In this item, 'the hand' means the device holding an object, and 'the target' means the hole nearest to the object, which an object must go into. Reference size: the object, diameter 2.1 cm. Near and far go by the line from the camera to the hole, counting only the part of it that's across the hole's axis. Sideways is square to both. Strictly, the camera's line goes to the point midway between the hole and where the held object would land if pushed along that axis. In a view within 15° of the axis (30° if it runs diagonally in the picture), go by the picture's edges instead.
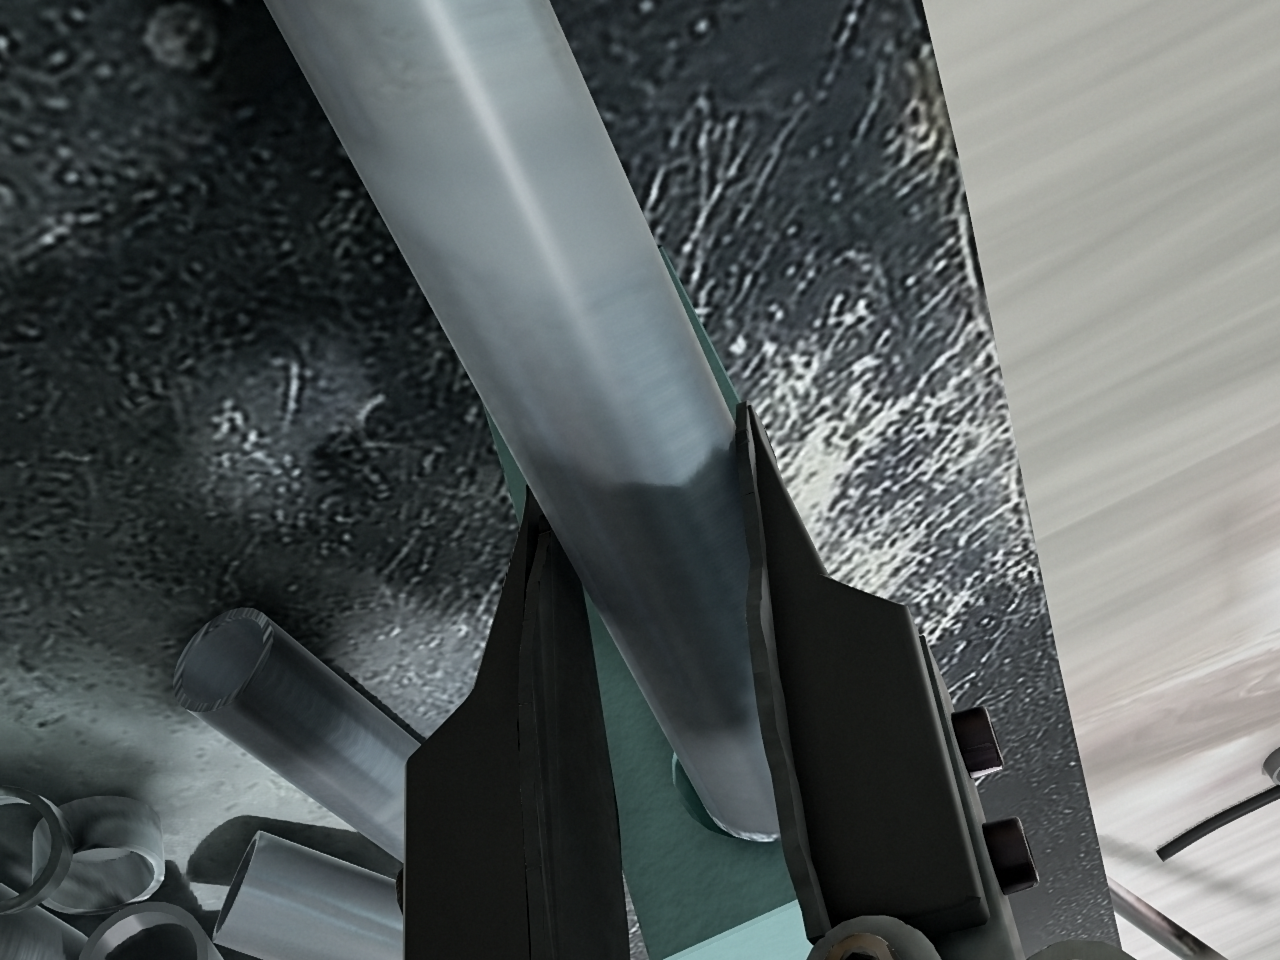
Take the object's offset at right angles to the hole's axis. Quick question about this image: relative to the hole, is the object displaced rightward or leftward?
It's displaced rightward.
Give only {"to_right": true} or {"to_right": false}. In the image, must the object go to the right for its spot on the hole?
{"to_right": false}
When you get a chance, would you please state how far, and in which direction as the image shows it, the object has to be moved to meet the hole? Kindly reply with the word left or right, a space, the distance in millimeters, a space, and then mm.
left 2.1 mm
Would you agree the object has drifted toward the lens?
Yes
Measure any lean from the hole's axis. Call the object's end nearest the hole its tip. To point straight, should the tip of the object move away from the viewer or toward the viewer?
away
